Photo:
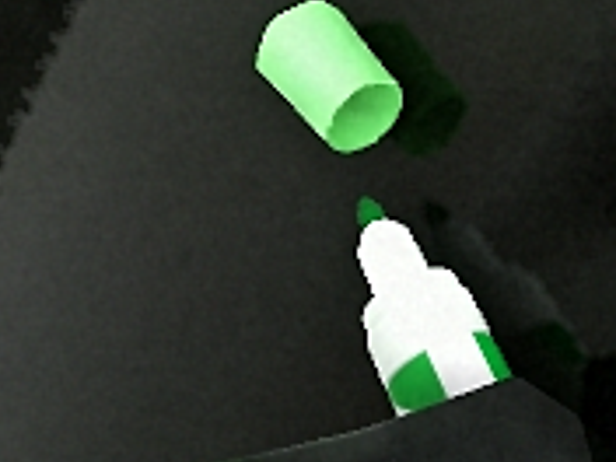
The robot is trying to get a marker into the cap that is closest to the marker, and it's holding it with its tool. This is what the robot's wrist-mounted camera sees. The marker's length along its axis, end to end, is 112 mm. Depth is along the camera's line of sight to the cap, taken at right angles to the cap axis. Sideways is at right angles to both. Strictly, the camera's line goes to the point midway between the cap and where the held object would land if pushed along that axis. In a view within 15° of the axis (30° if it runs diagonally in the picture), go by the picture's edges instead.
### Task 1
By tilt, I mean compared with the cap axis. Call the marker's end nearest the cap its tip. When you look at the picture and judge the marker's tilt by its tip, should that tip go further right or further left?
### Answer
The tip should go further left.

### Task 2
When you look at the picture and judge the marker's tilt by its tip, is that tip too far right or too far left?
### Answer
The tip is too far right.

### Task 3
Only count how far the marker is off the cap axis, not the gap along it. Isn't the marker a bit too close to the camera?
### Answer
No

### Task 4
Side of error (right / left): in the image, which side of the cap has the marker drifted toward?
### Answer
Left

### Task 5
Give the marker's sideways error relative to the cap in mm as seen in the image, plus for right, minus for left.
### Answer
-9.2 mm
